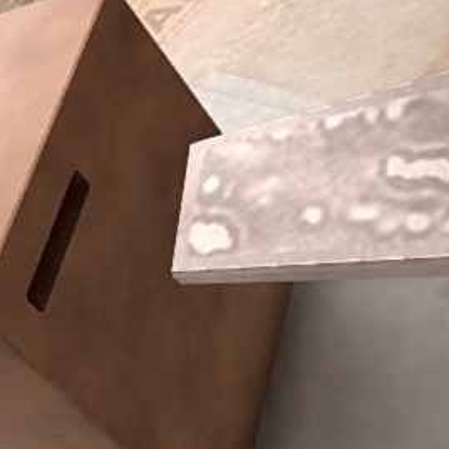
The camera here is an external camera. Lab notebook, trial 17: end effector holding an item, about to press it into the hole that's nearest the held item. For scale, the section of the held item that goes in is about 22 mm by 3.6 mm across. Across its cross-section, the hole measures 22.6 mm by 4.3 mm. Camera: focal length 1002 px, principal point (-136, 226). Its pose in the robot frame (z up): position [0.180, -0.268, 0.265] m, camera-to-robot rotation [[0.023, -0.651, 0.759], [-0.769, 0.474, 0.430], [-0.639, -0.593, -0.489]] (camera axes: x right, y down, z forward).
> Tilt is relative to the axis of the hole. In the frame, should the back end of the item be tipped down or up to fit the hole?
down
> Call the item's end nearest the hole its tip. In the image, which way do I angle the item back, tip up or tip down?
Tip up
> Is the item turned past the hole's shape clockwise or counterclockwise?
counterclockwise
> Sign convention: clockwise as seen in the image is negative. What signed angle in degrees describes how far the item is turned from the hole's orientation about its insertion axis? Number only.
10
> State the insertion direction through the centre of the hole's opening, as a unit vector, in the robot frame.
[0.49, 0.87, 0.00]
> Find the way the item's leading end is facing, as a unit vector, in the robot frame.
[0.45, 0.89, -0.01]
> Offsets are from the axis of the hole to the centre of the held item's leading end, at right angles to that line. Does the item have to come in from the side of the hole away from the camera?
Yes
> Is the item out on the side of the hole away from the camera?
Yes
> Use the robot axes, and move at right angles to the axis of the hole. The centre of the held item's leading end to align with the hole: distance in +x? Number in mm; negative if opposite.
-2.1
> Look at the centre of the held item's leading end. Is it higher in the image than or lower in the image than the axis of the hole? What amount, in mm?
higher, 1.7 mm
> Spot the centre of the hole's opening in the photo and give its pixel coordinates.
(59, 239)
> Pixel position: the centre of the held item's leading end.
(187, 211)
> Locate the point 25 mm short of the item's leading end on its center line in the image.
(394, 177)
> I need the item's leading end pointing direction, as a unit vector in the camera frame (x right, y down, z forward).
[-0.67, 0.14, 0.73]
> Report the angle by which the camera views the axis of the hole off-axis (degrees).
53°
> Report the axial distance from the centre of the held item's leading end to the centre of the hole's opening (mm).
19.1 mm
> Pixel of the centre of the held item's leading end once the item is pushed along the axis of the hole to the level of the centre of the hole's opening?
(65, 226)
